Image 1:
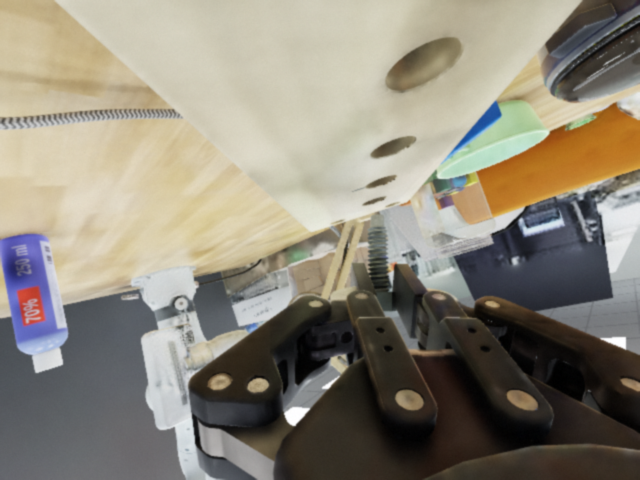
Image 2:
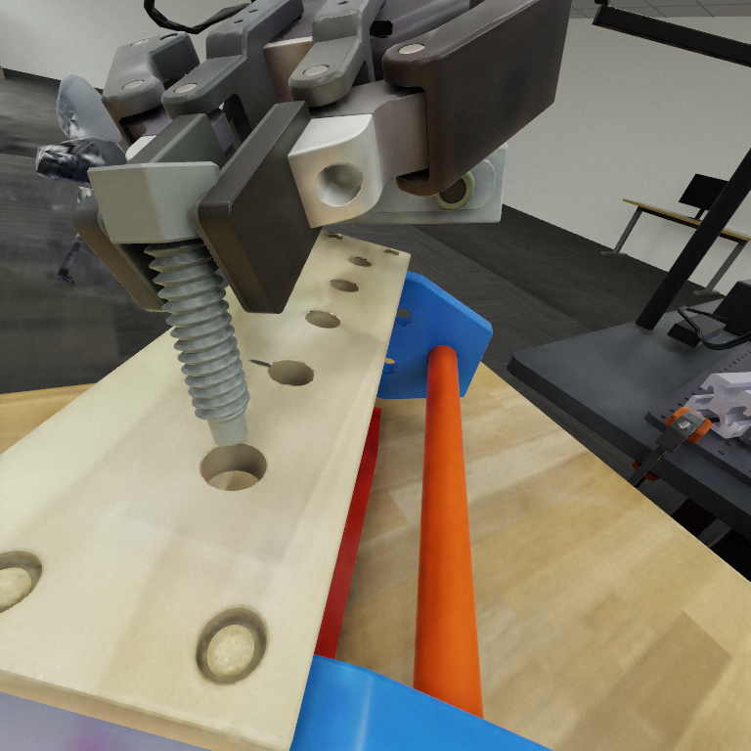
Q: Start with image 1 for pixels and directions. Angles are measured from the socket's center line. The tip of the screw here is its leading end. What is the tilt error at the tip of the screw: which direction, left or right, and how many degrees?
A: Right, 16°
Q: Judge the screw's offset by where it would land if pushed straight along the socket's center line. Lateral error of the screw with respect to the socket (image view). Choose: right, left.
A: Left
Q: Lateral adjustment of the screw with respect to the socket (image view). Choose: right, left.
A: Right
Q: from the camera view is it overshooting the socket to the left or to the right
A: to the left
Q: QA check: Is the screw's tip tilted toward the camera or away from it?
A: The tip is tilted 7° away from the camera.
